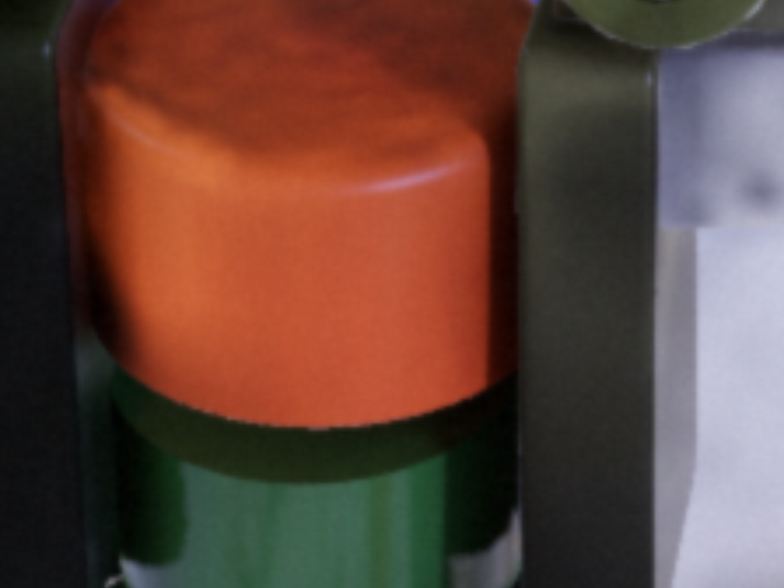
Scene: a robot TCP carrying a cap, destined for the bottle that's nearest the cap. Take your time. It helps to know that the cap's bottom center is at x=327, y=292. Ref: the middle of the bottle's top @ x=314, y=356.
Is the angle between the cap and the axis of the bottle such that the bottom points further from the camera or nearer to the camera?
Nearer
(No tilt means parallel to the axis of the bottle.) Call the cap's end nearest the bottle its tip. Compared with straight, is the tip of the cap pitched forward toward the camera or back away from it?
The tip is pitched forward toward the camera.
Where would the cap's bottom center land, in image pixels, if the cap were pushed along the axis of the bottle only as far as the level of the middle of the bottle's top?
x=331, y=371
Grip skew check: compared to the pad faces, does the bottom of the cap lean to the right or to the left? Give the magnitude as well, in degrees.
0 degrees
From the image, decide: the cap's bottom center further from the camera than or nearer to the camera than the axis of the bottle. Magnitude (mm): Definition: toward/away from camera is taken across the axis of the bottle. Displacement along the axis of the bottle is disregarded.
Nearer, 1.5 mm
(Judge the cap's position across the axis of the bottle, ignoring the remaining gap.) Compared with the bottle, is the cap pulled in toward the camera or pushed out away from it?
Pulled in
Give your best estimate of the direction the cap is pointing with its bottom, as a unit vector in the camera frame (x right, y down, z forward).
[0.01, 0.87, 0.48]
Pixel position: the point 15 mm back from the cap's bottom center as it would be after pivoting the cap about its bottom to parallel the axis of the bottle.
x=318, y=58
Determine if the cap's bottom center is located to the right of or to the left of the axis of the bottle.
Right
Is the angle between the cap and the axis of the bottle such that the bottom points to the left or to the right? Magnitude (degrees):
0 degrees
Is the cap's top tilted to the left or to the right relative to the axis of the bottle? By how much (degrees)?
0 degrees
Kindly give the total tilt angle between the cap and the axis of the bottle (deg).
2 degrees
